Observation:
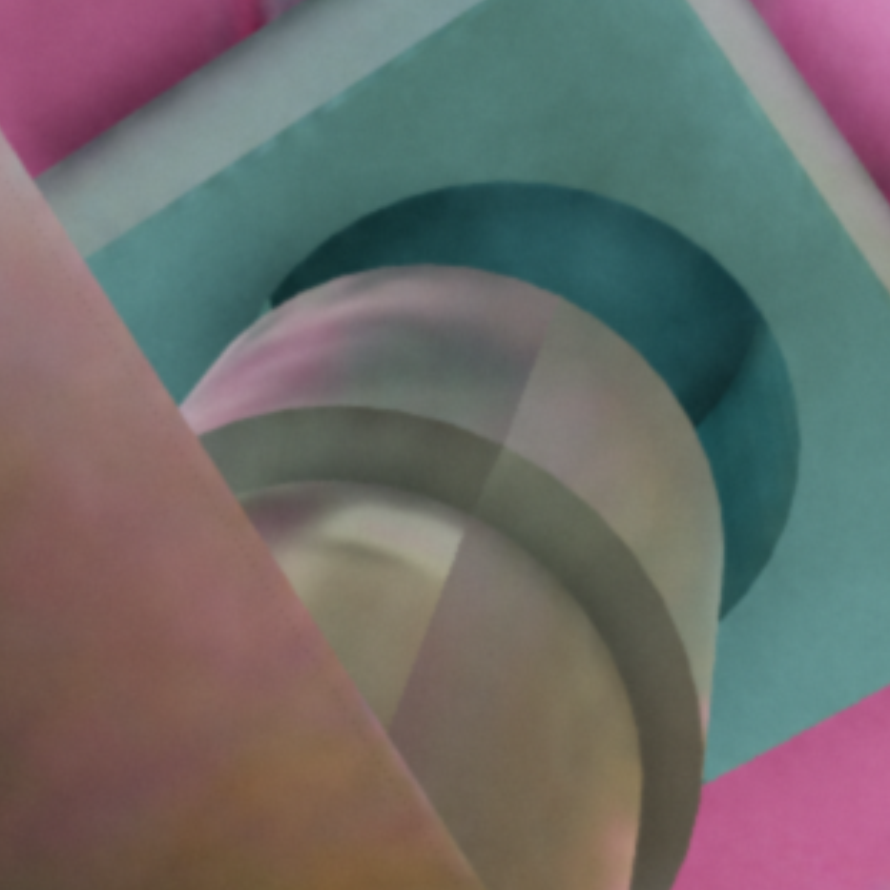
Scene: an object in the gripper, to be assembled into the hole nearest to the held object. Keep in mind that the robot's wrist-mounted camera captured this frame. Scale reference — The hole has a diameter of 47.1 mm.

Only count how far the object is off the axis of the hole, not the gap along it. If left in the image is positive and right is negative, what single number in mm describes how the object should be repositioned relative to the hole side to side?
-5 mm

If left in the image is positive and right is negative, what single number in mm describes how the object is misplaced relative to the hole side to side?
+5 mm

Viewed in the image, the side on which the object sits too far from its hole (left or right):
Left

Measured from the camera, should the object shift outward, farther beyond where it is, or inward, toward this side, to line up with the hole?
Inward

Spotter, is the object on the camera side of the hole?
No

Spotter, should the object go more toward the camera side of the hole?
Yes

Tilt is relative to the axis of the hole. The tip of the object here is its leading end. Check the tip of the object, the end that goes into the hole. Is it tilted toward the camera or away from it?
Away from it

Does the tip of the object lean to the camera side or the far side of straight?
It leans to the far side, by 8°.

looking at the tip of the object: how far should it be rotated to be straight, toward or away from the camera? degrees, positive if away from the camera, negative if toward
-8°

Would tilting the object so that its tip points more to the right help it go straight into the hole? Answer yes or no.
no

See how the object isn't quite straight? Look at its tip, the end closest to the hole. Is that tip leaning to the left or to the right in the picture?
Right

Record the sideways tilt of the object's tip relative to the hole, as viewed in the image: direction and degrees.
Right, 6°
